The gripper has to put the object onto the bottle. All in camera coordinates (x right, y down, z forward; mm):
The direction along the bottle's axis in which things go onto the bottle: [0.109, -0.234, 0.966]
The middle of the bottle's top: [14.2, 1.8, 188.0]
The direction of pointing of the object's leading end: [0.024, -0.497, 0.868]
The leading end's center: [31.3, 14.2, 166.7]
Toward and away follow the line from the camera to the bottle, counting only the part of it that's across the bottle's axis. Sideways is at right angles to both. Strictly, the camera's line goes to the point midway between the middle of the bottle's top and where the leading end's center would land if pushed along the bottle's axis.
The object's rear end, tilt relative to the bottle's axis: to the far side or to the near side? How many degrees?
17° to the far side
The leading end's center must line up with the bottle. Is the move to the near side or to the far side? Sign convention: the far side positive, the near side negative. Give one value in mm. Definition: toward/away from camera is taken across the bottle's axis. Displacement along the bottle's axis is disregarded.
-8.6
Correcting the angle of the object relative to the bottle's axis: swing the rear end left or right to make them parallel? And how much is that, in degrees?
3° left
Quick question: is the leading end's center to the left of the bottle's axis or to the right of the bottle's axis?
Right
